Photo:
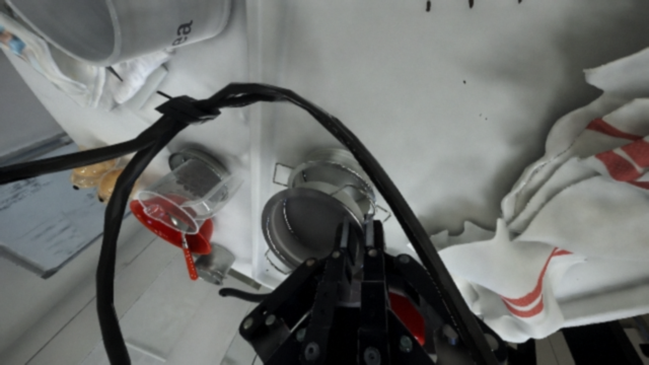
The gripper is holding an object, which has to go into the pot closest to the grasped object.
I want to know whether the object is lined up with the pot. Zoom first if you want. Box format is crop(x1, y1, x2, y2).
crop(240, 120, 400, 280)
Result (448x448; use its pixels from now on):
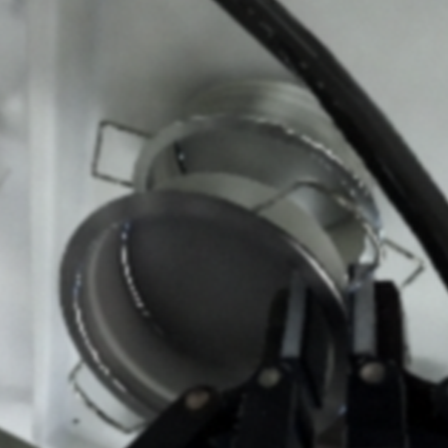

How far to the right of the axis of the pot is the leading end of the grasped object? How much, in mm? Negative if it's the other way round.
1

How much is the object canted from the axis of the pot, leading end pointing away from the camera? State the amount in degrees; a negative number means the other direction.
16

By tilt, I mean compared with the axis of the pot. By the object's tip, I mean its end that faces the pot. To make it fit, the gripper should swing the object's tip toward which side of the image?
Left
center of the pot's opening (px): [250, 220]
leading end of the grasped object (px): [229, 280]
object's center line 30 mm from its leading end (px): [197, 334]
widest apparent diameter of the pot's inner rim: 228 px
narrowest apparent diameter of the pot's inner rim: 148 px
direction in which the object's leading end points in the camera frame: [0.32, -0.41, 0.86]
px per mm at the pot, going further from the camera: 1.7
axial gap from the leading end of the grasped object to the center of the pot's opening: 29 mm
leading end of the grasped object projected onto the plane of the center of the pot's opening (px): [252, 221]
